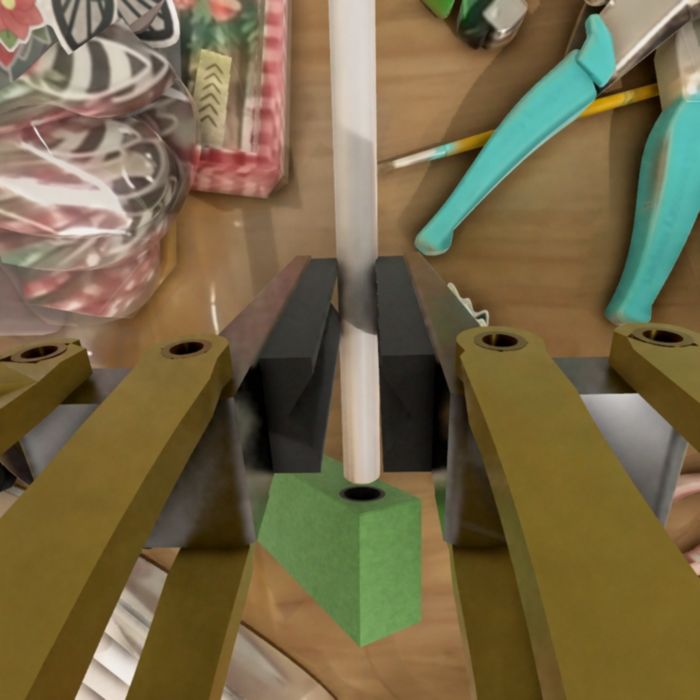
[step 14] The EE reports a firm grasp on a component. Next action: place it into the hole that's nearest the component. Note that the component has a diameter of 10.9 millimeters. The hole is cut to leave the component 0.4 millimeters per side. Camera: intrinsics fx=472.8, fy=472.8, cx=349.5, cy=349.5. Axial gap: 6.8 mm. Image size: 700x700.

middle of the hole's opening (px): (362, 493)
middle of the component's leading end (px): (361, 475)
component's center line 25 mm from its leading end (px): (360, 398)
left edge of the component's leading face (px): (343, 476)
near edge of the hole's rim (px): (362, 500)
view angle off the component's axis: 60 deg
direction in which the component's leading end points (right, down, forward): [0.03, 0.97, 0.26]
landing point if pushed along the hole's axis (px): (362, 497)
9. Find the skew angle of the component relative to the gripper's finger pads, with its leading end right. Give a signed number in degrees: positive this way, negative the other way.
-1
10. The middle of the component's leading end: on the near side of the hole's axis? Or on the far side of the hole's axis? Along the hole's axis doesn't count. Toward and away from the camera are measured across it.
near side
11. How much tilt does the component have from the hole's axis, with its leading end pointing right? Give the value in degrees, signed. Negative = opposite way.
1
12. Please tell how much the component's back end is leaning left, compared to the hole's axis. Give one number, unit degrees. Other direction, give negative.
1
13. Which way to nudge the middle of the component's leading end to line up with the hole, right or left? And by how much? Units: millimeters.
0.1 mm right
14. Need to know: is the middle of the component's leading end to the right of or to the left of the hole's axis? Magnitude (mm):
0.1 mm left
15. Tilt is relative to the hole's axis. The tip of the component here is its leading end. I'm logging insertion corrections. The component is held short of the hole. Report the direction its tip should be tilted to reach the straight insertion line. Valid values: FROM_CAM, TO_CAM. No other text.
TO_CAM
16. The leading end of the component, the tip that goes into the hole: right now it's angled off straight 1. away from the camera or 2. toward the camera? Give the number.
1
